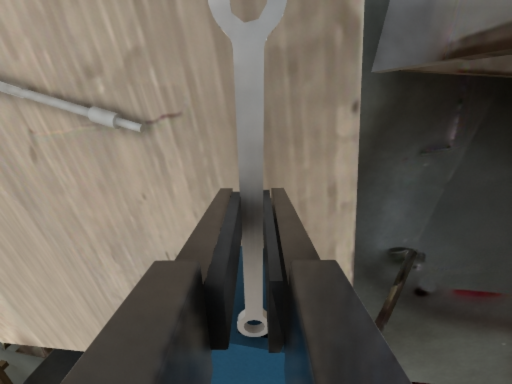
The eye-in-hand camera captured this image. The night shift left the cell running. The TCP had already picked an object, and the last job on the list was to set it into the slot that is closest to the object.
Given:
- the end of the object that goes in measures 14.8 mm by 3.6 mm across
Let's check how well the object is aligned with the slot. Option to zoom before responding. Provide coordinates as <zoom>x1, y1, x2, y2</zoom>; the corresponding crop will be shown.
<zoom>160, 210, 310, 360</zoom>
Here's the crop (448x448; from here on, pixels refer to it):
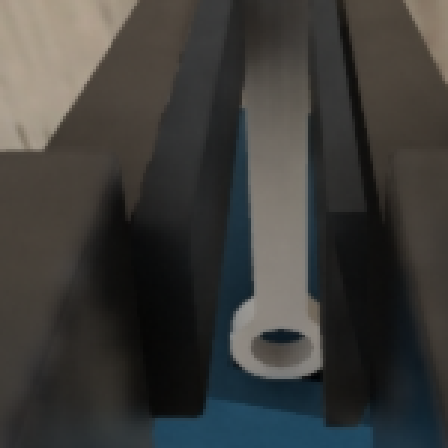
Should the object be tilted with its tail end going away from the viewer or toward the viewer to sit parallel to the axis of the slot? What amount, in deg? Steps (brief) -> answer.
If it were straight, the object would be seen about 32° from end-on
It's seen about 32° from end-on
Its tail end leans 32 - 32 = 0°
Answer: 0°
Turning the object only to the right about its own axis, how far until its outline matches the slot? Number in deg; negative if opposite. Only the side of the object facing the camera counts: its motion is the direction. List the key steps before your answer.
Across its leading end, its midline runs from (253, 367) to (311, 367)
Matched to the slot, that would run from (253, 363) to (311, 372)
So it's rolled about 9° to the right
Answer: -9
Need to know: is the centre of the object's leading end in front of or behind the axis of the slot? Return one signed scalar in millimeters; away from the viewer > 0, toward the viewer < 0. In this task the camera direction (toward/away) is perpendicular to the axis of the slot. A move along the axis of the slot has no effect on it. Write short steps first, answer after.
Leading end at (282, 367), slot at (278, 361)
Gap along the axis ≈ 2.8 mm
Pushed straight in, it lands at (282, 379)
Its miss has a component of 17.8 px toward the viewer
Scale that way ≈ 6.45 px/mm
Offset = 17.8 / 6.45 = 2.8 mm
Answer: -2.8
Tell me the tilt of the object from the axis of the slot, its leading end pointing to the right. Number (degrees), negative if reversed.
1
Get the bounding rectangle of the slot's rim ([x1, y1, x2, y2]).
[226, 340, 328, 383]
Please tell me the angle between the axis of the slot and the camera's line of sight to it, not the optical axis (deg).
32
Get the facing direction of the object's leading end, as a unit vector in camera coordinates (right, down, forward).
[0.01, 0.90, 0.44]
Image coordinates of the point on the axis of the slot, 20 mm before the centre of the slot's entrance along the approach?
(277, 274)
